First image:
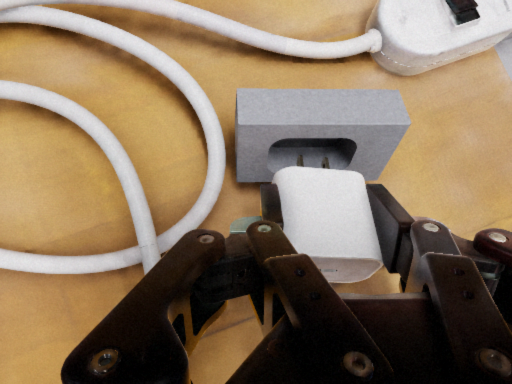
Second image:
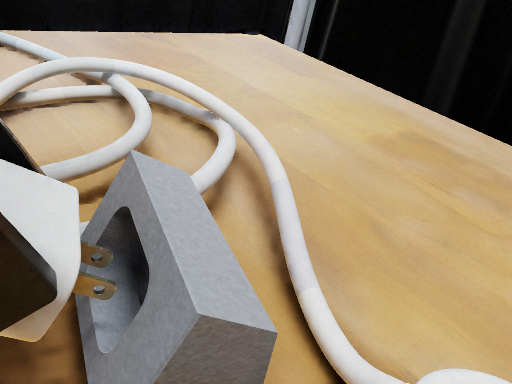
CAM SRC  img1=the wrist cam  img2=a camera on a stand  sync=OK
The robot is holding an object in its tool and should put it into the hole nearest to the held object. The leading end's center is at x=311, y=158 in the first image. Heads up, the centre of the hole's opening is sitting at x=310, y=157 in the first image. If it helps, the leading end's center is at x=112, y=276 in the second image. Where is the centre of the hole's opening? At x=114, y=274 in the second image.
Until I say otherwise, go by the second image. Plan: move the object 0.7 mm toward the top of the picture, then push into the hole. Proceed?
No. Turn the object 6° anticlockwise, as seen from its tail end. Then make that move, and push it straight in.
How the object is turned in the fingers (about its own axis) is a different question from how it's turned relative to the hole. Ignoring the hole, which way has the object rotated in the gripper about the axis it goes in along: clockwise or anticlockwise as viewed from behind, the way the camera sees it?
clockwise
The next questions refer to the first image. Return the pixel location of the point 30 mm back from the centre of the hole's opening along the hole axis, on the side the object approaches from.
x=320, y=210
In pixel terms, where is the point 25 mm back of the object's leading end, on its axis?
x=317, y=201
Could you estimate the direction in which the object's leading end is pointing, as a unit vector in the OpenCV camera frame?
[-0.02, -0.83, 0.55]
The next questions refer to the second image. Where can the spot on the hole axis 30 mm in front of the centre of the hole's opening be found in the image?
x=3, y=244
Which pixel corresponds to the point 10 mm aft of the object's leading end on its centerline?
x=78, y=265
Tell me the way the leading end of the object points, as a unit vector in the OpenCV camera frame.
[0.76, 0.36, 0.54]
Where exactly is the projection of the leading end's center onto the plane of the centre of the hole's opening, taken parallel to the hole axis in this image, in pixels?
x=113, y=276
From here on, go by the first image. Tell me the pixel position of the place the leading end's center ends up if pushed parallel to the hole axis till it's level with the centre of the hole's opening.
x=311, y=157
